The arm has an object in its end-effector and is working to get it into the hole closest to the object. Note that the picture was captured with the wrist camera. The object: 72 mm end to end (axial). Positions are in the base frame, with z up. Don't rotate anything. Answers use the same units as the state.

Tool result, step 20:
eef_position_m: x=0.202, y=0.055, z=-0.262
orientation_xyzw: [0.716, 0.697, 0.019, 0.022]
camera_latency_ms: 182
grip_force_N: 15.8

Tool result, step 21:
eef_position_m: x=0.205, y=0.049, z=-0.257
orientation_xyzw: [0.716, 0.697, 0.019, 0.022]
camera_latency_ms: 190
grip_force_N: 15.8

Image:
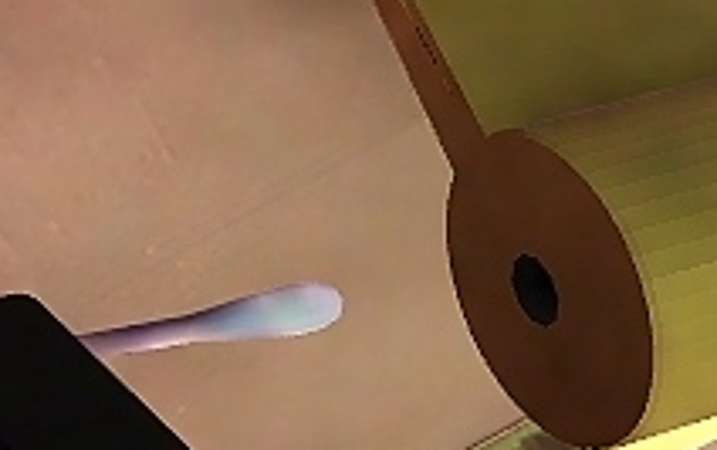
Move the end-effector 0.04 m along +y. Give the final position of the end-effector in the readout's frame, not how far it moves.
x=0.205, y=0.089, z=-0.257

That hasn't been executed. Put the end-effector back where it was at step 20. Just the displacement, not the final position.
x=-0.003, y=0.006, z=-0.005
